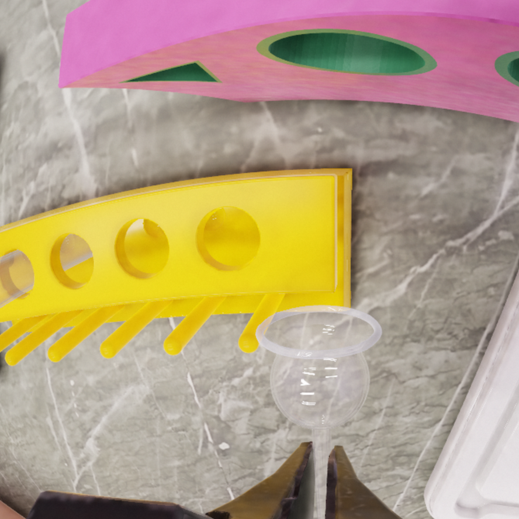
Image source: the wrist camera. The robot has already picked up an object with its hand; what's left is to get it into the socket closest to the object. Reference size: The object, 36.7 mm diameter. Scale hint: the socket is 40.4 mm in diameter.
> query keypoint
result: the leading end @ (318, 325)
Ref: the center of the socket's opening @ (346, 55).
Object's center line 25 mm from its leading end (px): (320, 397)
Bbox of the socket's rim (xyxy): [268, 32, 425, 73]
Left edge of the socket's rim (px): (269, 51)
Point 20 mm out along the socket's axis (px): (337, 122)
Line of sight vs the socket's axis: 75°
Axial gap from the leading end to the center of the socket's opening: 78.0 mm
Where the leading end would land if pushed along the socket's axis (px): (349, 50)
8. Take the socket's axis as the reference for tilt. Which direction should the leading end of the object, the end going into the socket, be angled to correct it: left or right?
right
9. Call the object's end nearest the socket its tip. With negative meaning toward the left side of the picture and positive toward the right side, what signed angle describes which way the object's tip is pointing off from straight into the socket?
-5°
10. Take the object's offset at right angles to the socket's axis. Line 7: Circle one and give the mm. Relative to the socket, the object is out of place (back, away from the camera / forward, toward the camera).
Forward, toward the camera, 5.7 mm
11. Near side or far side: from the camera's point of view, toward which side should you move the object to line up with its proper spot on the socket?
Far side
